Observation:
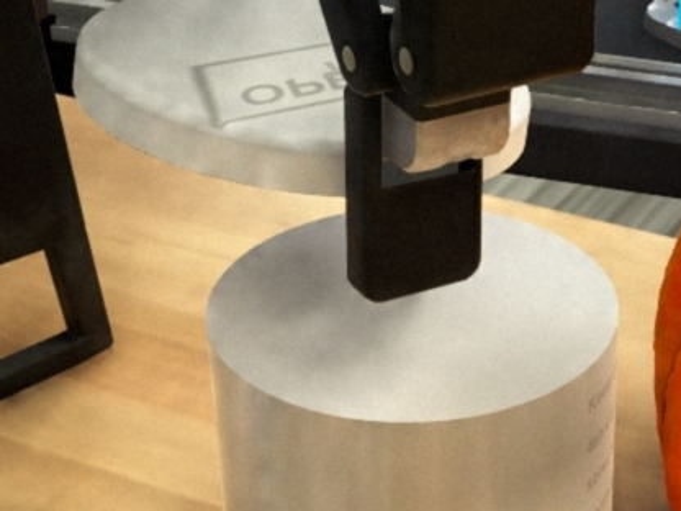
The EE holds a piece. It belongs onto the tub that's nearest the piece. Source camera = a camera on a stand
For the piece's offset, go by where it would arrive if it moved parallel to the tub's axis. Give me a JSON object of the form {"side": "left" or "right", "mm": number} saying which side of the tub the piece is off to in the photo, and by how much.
{"side": "left", "mm": 18.0}
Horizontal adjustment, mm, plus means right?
18.0 mm
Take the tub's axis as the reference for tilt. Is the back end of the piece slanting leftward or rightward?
It slants rightward.
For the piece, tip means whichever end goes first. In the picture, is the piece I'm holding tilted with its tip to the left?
Yes
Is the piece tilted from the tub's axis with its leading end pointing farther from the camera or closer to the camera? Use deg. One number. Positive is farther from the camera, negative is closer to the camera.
-5
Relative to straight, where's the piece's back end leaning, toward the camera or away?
It's leaning away from the camera.
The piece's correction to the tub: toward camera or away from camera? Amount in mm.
Toward camera, 14.3 mm.
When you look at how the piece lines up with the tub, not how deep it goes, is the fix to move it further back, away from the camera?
No
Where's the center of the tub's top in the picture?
(411, 304)
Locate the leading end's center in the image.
(301, 105)
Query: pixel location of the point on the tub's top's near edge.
(421, 423)
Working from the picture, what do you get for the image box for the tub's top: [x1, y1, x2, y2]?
[205, 204, 619, 422]
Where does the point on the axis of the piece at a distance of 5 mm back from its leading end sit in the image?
(304, 79)
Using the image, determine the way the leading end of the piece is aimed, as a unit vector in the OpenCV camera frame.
[-0.15, 0.89, 0.43]
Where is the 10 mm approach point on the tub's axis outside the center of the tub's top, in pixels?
(410, 255)
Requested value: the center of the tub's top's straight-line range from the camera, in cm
36.5 cm
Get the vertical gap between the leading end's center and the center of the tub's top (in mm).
32.8
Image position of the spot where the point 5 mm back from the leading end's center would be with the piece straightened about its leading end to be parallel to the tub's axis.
(299, 79)
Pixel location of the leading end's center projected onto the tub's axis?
(407, 138)
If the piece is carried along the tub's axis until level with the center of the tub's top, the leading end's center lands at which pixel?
(310, 267)
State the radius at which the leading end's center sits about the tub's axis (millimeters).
22.9
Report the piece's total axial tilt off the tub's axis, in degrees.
11
